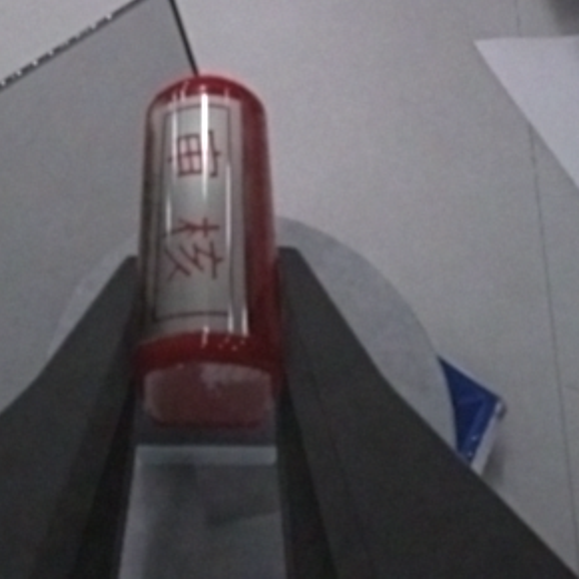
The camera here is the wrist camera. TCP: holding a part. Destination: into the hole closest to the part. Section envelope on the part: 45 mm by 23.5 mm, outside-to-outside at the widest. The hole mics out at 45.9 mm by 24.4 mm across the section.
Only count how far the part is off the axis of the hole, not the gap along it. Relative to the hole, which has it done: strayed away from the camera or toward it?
away
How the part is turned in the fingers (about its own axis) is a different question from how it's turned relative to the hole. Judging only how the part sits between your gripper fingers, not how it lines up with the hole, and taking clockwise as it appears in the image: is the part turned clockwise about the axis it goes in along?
No
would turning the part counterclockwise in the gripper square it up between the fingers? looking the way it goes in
no
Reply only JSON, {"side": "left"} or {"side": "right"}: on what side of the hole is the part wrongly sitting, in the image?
{"side": "left"}
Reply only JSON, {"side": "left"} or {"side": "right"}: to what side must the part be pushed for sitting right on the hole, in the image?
{"side": "right"}
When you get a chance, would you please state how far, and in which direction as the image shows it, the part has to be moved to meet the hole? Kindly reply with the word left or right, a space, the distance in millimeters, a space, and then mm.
right 7.8 mm
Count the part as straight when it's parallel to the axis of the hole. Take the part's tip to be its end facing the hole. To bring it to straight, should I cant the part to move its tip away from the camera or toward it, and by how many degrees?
Tip toward the camera, 17°
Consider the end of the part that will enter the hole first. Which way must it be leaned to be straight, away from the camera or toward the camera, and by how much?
Toward the camera, 17°
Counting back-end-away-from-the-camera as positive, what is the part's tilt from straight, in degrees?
-17 degrees
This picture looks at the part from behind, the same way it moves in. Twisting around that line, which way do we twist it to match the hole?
Counterclockwise.
